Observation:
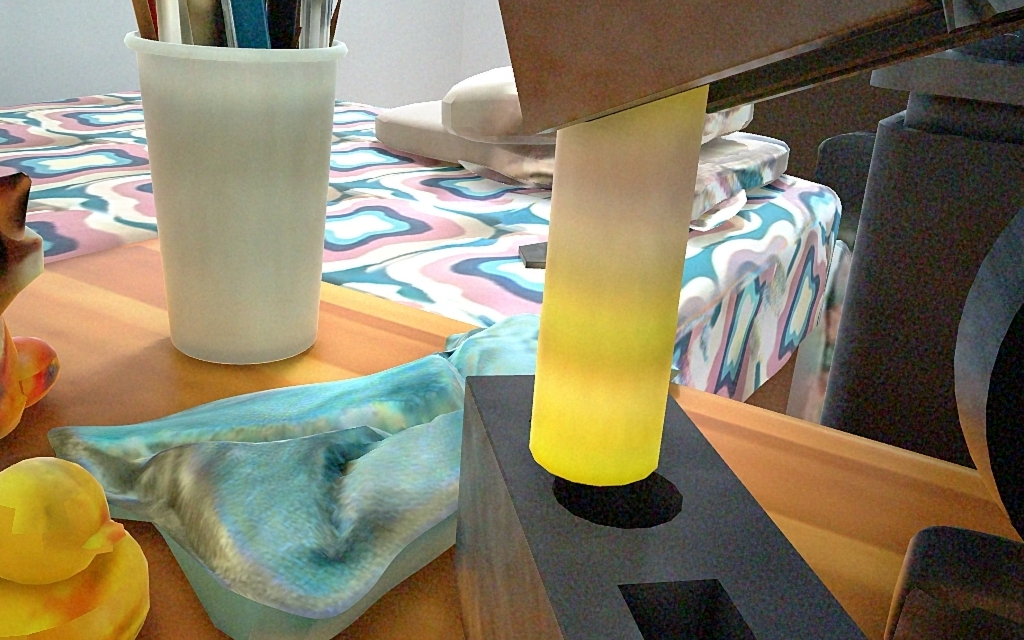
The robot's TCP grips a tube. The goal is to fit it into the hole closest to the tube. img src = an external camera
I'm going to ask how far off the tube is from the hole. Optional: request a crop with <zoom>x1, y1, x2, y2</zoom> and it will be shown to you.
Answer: <zoom>250, 30, 820, 600</zoom>
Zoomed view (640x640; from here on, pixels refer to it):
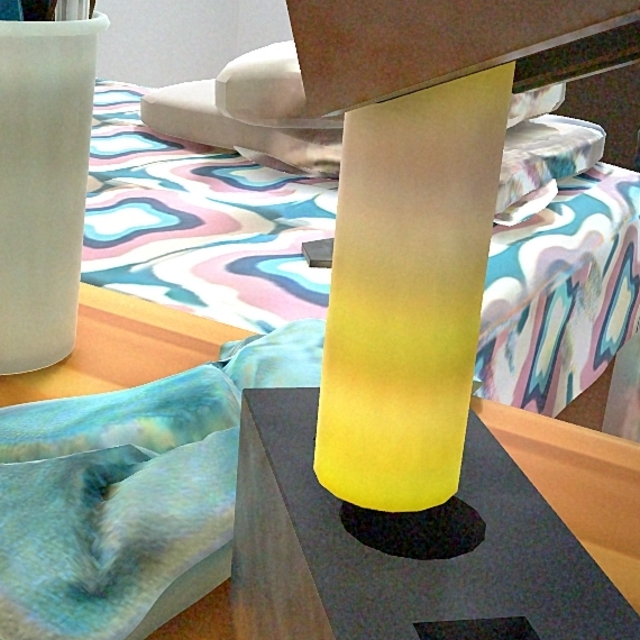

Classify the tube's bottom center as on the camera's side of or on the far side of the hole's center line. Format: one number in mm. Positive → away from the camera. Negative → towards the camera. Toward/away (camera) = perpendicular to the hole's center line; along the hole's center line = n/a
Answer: -1.5

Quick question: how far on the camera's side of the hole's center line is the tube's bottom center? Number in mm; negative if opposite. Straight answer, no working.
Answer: 1.5

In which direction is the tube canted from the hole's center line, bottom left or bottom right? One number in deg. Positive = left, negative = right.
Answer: 0

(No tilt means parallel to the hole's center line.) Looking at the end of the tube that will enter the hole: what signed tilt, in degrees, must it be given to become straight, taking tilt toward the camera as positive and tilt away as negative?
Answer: 2°

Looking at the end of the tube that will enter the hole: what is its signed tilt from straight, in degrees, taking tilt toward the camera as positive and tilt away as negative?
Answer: -2°

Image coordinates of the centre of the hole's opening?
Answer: x=412, y=519

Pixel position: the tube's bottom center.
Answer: x=386, y=475

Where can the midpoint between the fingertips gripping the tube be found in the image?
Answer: x=426, y=22

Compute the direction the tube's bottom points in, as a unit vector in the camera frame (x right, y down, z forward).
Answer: [-0.07, 0.93, 0.37]

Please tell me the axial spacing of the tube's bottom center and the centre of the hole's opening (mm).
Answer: 7.9

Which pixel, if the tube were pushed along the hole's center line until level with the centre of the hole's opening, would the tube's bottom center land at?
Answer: x=381, y=520

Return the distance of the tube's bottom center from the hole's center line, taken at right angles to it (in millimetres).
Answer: 5.0
